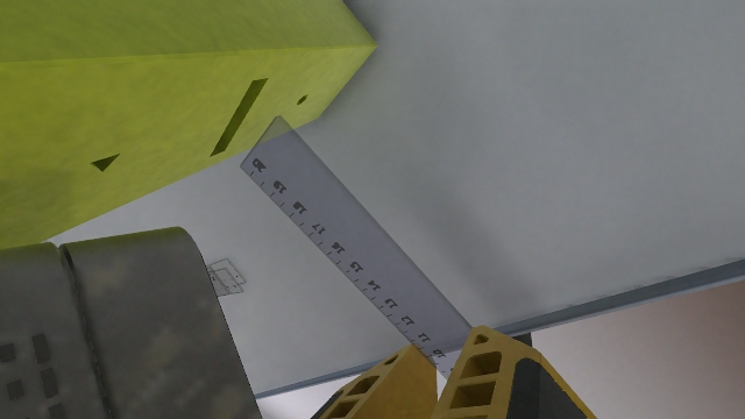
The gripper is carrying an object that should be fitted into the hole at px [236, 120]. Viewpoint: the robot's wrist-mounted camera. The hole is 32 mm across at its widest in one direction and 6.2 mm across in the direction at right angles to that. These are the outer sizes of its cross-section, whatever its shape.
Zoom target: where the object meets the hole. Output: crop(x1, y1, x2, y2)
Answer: crop(160, 10, 510, 360)
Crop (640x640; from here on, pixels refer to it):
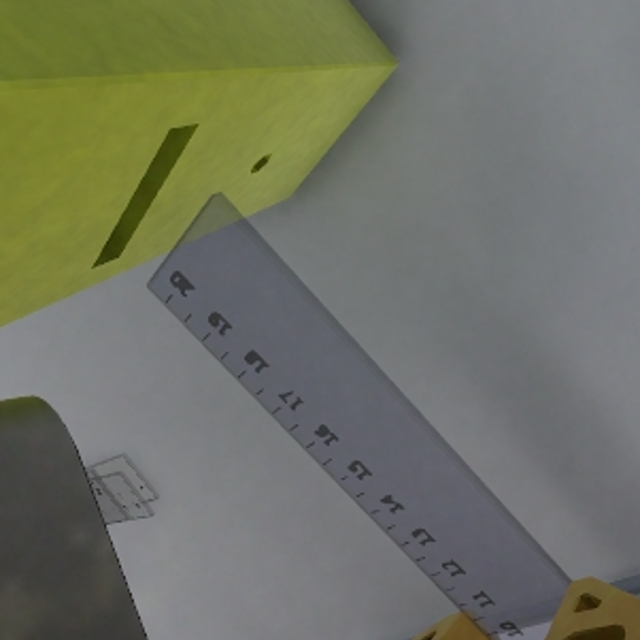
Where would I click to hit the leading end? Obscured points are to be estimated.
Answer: (179, 241)
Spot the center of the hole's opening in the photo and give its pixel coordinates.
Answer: (141, 202)
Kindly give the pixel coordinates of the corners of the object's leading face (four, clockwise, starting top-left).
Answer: (213, 192), (219, 189), (151, 282), (145, 285)
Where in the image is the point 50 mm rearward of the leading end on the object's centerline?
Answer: (363, 437)
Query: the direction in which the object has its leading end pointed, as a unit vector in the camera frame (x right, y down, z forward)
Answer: [-0.66, -0.73, -0.17]
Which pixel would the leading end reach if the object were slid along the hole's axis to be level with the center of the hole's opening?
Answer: (160, 220)
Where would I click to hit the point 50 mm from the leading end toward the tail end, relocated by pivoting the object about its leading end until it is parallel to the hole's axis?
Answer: (365, 438)
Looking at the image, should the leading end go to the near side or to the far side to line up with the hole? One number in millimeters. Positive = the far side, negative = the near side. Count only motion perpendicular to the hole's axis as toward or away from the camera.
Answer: -12.3
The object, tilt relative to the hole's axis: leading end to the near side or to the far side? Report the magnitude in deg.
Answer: near side, 1 deg
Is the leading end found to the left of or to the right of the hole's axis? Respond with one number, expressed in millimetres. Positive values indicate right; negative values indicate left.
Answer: 0.2
